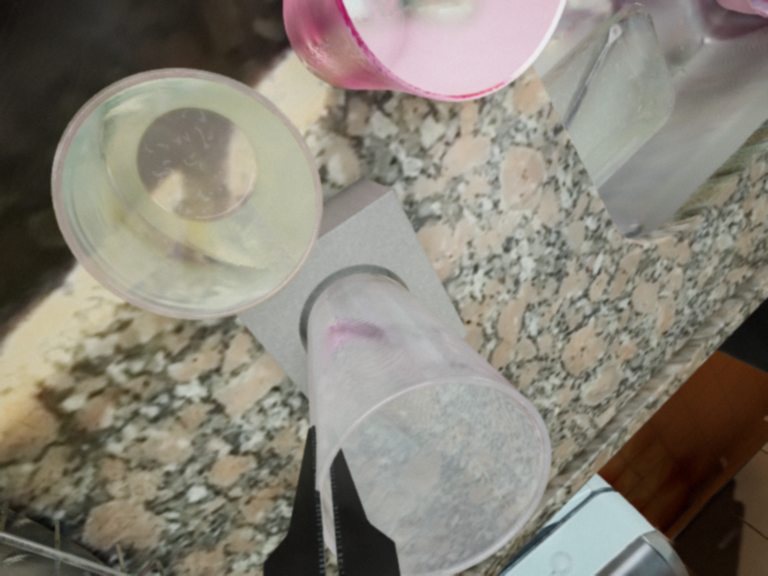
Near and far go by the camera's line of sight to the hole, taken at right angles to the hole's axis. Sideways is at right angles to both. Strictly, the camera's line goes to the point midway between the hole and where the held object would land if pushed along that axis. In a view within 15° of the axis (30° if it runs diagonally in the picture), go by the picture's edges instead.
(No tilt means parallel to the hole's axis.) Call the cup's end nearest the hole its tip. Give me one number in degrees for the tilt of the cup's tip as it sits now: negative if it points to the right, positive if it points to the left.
-5°
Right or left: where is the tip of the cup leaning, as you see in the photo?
right
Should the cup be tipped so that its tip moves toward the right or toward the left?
Its tip should move toward the left.
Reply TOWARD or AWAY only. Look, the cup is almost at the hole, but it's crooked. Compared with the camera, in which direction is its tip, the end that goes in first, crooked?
AWAY
